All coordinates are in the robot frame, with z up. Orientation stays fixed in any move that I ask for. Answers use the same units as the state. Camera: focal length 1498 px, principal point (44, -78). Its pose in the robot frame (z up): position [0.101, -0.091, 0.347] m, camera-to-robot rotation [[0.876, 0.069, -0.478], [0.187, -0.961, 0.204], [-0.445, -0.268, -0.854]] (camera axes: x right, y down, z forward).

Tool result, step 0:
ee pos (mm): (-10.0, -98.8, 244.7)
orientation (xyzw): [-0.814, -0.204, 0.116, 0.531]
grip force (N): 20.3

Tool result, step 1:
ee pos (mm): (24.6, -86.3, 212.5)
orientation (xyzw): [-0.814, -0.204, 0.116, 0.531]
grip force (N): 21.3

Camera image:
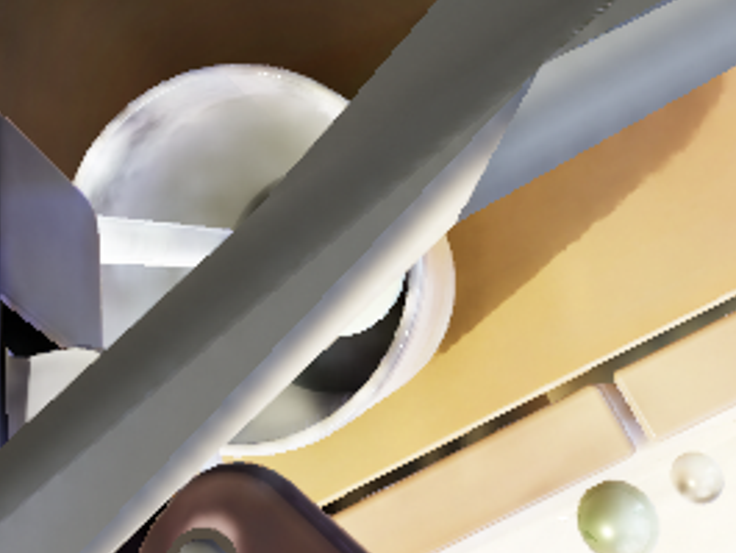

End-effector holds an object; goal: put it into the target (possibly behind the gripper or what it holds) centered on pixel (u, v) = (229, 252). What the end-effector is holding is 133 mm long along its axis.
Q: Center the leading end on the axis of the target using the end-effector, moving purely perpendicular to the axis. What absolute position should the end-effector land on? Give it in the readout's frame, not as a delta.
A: (5.7, -88.6, 212.5)
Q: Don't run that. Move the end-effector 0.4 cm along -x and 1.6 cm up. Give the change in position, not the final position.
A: (-4.0, 0.0, 16.0)
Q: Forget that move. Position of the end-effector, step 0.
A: (-10.0, -98.8, 244.7)
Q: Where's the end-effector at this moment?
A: (24.6, -86.3, 212.5)
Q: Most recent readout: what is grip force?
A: 21.3 N
